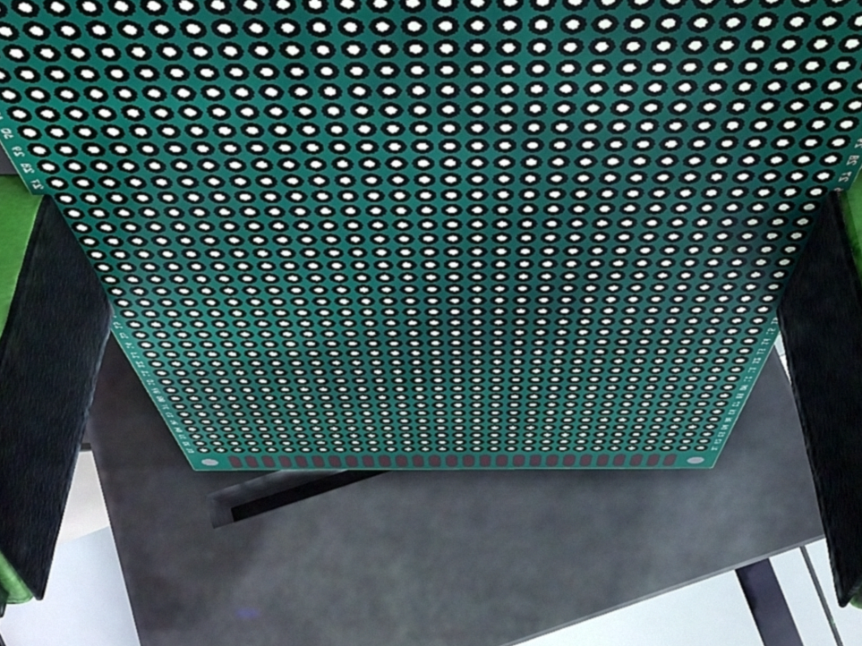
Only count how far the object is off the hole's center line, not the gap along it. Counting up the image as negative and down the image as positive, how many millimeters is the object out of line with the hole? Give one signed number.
+7.3 mm

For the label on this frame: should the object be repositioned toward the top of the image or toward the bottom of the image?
Top

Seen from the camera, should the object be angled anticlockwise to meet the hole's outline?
Yes

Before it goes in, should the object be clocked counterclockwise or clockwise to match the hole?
counterclockwise

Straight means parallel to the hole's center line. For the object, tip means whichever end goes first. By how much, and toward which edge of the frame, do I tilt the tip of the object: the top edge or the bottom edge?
15° toward the top edge

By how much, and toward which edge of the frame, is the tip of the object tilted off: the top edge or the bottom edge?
15° toward the bottom edge
